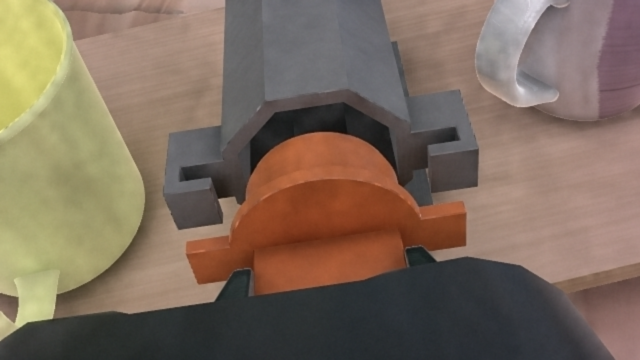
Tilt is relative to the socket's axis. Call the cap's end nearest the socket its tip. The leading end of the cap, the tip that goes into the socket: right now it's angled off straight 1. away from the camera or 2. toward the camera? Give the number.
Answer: 1

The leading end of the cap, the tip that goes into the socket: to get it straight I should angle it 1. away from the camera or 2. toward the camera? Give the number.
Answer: 2

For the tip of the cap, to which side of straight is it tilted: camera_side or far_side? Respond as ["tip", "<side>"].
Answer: ["tip", "far_side"]

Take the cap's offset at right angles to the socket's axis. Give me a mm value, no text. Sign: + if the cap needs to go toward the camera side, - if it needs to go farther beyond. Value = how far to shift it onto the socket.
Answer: 2

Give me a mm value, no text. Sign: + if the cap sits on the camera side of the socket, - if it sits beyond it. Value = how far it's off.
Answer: -2
